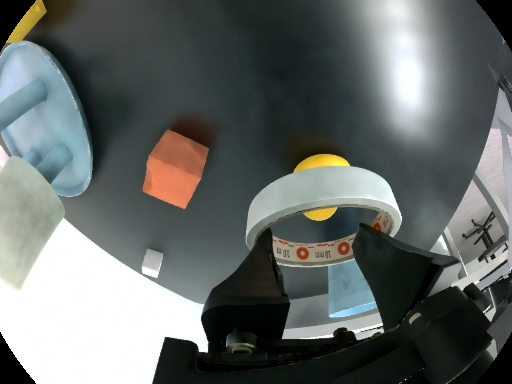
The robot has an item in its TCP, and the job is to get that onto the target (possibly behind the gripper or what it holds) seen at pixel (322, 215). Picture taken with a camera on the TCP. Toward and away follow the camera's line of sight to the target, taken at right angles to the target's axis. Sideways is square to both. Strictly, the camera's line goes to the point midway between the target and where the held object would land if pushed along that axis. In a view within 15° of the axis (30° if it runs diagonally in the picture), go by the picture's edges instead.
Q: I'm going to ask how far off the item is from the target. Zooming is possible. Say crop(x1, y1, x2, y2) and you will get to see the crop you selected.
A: crop(200, 60, 440, 300)
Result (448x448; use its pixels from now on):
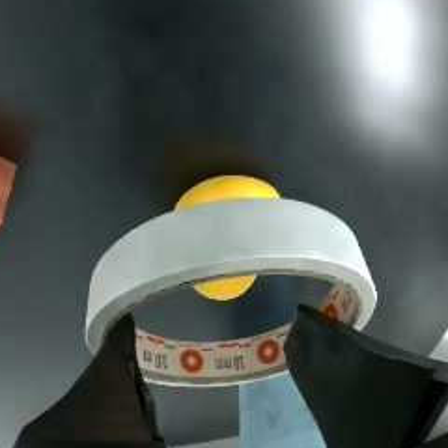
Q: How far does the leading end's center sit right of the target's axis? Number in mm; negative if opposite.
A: 0
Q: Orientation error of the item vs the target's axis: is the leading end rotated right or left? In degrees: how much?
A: 5 deg right
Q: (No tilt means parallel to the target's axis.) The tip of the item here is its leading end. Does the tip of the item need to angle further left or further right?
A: Further left
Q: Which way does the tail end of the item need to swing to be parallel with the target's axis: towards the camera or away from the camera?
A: Towards
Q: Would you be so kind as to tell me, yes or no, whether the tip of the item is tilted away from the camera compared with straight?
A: No
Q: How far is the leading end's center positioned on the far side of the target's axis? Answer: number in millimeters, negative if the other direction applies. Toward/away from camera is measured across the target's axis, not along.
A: -6
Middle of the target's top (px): (228, 290)
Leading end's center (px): (227, 293)
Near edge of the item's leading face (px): (200, 199)
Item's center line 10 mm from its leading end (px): (231, 321)
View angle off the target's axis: 54 deg
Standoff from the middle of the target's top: 6 mm
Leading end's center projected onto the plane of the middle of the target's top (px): (224, 280)
